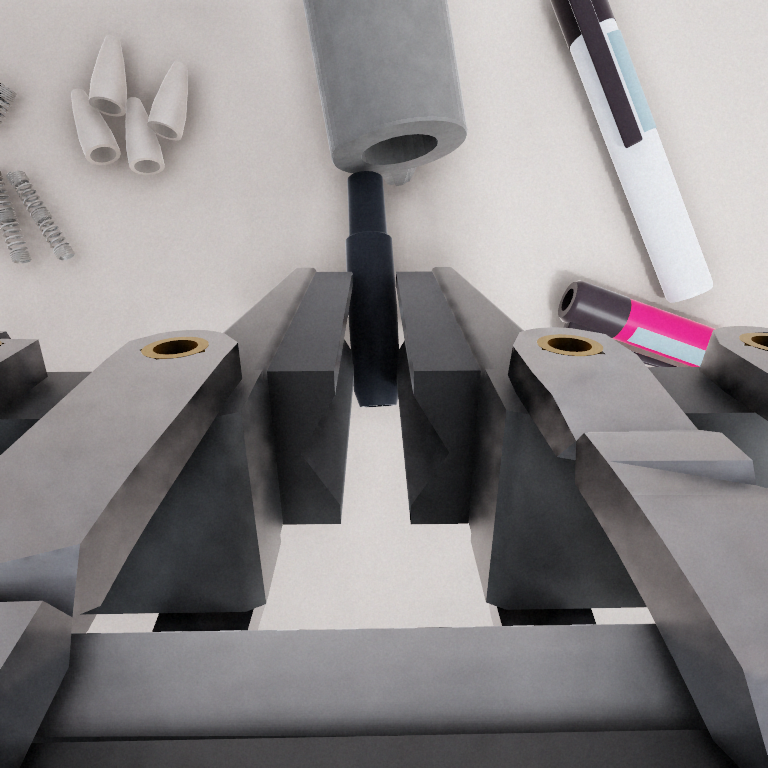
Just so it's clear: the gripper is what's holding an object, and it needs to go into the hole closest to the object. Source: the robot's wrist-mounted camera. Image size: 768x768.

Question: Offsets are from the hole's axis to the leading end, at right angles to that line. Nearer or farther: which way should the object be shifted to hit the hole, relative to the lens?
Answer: Nearer

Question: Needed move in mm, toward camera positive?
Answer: 8 mm

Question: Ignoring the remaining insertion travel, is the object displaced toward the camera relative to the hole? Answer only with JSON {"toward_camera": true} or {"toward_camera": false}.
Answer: {"toward_camera": false}

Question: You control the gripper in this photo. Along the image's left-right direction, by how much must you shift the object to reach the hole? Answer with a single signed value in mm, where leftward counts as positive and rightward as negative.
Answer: -8 mm

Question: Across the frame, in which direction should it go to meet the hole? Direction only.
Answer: right

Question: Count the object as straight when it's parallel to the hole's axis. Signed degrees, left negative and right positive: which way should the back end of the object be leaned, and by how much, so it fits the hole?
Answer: +6.0°

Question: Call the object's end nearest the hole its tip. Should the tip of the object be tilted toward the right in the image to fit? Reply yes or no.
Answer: no

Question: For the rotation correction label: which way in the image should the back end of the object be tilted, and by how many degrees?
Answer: Right, 6.0°

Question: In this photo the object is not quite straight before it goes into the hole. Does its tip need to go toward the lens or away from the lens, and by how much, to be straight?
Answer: Toward the lens, 11.4°

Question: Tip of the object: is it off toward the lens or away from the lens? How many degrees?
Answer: Away from the lens, 11.4°
